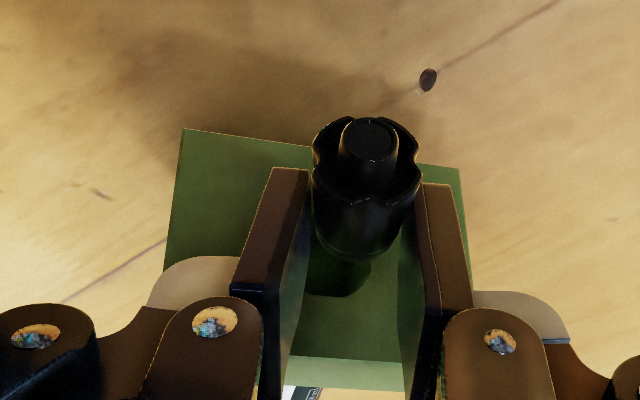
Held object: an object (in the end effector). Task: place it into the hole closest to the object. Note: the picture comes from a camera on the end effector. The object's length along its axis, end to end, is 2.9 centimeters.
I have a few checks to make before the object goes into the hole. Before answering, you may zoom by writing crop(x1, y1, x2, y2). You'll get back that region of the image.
crop(210, 70, 520, 380)
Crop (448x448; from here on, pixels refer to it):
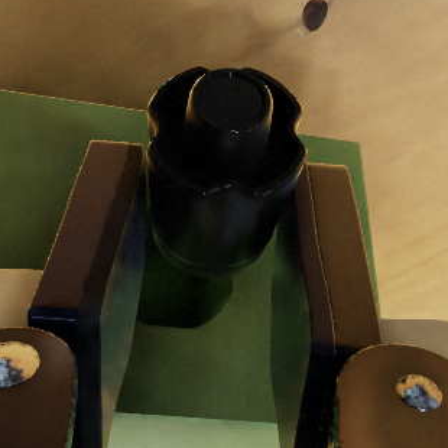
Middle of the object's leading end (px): (210, 227)
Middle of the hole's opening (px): (168, 262)
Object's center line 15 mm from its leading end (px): (220, 167)
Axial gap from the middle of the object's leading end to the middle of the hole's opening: 13.6 mm
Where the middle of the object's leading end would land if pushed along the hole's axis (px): (182, 265)
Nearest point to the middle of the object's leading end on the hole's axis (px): (194, 224)

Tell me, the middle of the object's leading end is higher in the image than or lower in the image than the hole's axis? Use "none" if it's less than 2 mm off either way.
none

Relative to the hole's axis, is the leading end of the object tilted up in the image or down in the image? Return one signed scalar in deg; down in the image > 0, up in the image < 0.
3

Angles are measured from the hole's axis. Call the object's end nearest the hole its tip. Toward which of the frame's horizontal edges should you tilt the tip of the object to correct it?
Toward the top edge

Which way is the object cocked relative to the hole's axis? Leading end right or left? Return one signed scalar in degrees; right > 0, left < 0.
13
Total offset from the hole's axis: 2.2 mm
